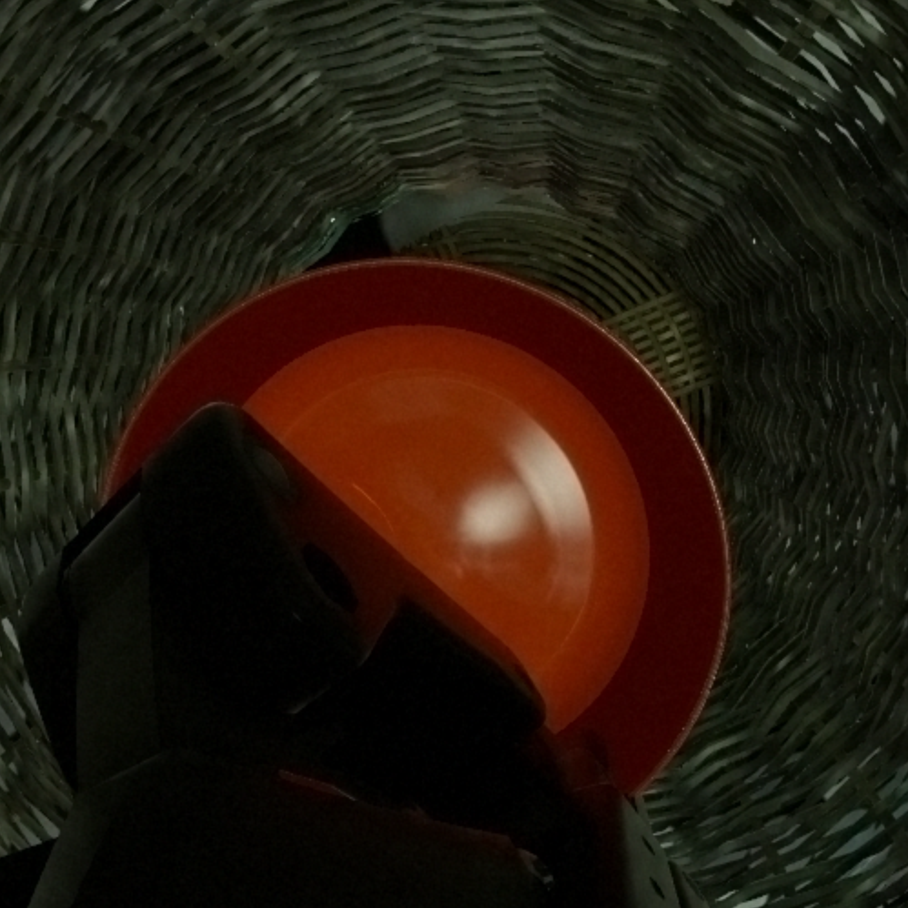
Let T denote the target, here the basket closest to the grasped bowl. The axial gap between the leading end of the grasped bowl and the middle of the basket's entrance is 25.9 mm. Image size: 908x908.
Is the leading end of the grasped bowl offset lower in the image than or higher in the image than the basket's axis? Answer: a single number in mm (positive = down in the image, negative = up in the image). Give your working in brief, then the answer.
Leading end at (419, 554), basket at (465, 456)
Gap along the axis ≈ 25.9 mm
Pushed straight in, it lands at (431, 524)
Its miss has a component of 67.8 px down in the image
Scale that way ≈ 3.62 px/mm
Offset = 67.8 / 3.62 = 18.7 mm
=> 18.7

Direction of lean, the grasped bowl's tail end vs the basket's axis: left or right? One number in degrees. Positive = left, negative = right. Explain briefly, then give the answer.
Leading end at (419, 554)
10 mm back along its center line: (414, 565)
If it were straight, that would be at (413, 569)
The difference has a component of 1.3 px right
At about 4.48 px/mm, that's 1.3 / 4.48 = 0.3 mm
Its tail end leans asin(0.3 / 10) = 2° that way, so its leading end points left
=> -2

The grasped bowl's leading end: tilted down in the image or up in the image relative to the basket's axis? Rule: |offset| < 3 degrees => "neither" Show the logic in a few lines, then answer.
Leading end at (419, 554)
10 mm back along its center line: (414, 565)
If it were straight, that would be at (413, 569)
The difference has a component of 3.9 px up in the image
At about 4.3 px/mm, that's 3.9 / 4.3 = 0.9 mm
Its tail end leans asin(0.9 / 10) = 5° that way, so its leading end points down in the image
=> down

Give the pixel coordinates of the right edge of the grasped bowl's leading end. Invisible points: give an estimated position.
(612, 550)

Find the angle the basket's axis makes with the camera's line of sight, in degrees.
10

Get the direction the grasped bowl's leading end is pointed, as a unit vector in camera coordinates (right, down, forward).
[-0.07, -0.21, 0.98]
